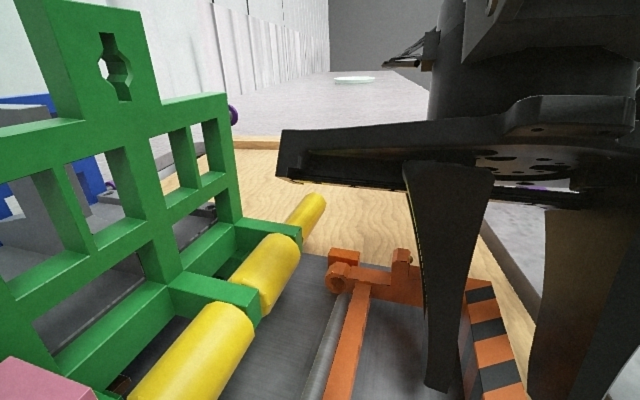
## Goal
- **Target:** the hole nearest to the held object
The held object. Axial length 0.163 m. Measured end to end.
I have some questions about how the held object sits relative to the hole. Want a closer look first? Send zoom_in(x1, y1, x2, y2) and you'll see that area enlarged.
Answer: zoom_in(280, 270, 380, 370)
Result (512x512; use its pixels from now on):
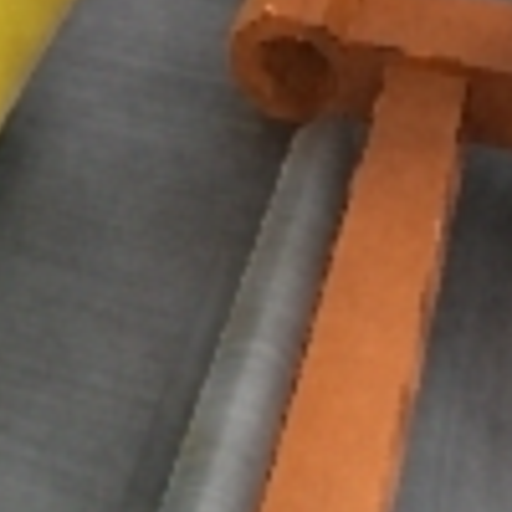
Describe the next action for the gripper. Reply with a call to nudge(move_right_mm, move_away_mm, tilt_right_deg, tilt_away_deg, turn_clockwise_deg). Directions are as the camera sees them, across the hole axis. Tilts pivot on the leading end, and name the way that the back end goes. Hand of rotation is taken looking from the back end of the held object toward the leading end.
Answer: nudge(-5.2, -1.1, 0, 12, 0)
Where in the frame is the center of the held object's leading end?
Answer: [334, 121]
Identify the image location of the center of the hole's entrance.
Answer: [293, 71]
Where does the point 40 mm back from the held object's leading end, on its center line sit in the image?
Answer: [234, 432]
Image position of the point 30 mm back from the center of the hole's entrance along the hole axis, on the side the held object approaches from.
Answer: [200, 325]
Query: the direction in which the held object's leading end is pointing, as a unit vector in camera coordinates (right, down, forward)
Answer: [0.25, -0.24, 0.94]
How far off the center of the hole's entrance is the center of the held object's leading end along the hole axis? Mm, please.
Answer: 3 mm
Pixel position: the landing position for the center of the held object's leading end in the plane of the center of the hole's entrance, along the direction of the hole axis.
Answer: [341, 98]
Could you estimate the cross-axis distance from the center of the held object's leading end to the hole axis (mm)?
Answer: 5 mm
